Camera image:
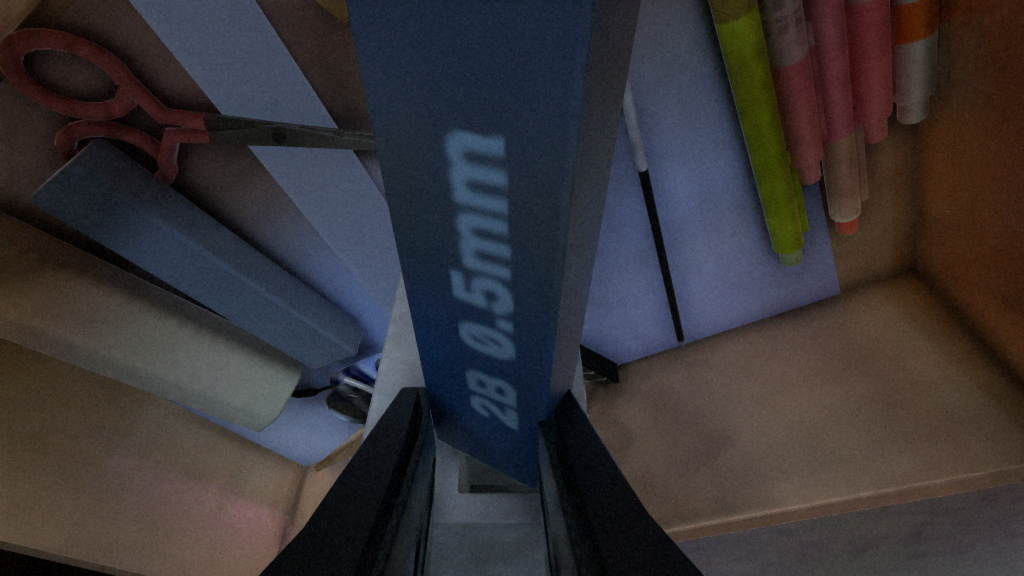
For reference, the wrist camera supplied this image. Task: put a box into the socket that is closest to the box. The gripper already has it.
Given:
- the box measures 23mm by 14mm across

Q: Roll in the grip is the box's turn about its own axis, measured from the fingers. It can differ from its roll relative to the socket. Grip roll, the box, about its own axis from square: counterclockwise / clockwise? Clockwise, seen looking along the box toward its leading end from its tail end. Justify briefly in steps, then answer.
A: Across its leading end, its midline runs from (453, 412) to (551, 460)
Square in the fingers, that would run from (444, 436) to (556, 434)
So it's rolled about 29° clockwise
So: clockwise
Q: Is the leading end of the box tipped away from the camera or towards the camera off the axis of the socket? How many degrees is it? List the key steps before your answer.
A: Leading end at (500, 435)
50 mm back along its center line: (498, 250)
If it were straight, that would be at (495, 252)
The difference has a component of 1.5 px away from the camera
At about 4.98 px/mm, that's 1.5 / 4.98 = 0.3 mm
Its tail end leans asin(0.3 / 50) = 0° that way
So: 0 degrees
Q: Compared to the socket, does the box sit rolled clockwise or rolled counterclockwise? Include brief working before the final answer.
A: Across its leading end, its midline runs from (453, 412) to (551, 460)
Matched to the socket, that would run from (444, 435) to (556, 435)
So it's rolled about 28° clockwise
So: clockwise
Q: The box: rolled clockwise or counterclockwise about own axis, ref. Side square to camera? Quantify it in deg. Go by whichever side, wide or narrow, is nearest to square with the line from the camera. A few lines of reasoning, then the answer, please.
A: Across its leading end, its midline runs from (453, 412) to (551, 460)
Square to the camera, that would run from (444, 437) to (556, 434)
So it's rolled about 29° clockwise
So: clockwise, 29 degrees
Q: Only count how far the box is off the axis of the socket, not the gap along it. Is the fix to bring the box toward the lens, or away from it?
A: Away from the lens, 1.2 mm.
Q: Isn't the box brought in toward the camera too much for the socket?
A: Yes
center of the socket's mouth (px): (511, 460)
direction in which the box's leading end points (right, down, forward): [-0.01, 0.71, 0.71]
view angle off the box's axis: 28 degrees
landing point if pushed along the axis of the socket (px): (501, 466)
